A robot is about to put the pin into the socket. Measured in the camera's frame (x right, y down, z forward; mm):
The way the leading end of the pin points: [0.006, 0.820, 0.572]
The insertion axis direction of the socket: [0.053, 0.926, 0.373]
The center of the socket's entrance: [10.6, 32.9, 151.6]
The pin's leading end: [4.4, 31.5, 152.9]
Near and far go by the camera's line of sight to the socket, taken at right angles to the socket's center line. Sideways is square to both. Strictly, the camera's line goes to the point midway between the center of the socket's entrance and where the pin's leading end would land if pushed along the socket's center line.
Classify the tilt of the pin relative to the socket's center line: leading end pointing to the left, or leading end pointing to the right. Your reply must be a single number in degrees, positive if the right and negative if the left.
-3

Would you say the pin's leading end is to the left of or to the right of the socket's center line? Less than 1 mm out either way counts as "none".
Left

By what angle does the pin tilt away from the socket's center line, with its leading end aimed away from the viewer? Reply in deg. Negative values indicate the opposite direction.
13
